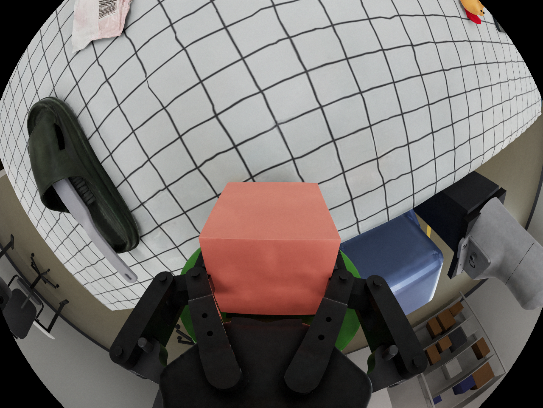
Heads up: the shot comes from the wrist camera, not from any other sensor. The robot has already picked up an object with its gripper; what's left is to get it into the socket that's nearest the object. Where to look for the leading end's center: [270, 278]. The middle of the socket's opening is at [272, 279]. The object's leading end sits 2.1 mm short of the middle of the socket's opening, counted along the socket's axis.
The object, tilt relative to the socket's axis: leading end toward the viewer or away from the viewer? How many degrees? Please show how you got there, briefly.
If it were straight, the object would be seen about 40° from end-on
It's seen about 40° from end-on
Its tail end leans 40 - 40 = 0°
Answer: 0 degrees
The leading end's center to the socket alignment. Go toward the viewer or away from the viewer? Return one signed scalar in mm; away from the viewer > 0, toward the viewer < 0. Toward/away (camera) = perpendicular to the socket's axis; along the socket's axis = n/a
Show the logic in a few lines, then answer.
Leading end at [270, 278], socket at [272, 279]
Gap along the axis ≈ 2.1 mm
Pushed straight in, it lands at [270, 280]
Its miss has a component of 0.9 px toward the viewer
Scale that way ≈ 0.93 px/mm
Offset = 0.9 / 0.93 = 1.0 mm
Answer: 1.0
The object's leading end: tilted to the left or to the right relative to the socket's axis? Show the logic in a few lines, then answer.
Leading end at [270, 278]
50 mm back along its center line: [270, 228]
If it were straight, that would be at [274, 229]
The difference has a component of 4.4 px to the left
At about 1.53 px/mm, that's 4.4 / 1.53 = 2.9 mm
Its tail end leans asin(2.9 / 50) = 3° that way, so its leading end points to the right
Answer: Right
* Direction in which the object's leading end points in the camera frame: [0.01, 0.88, 0.48]
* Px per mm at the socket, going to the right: 1.2
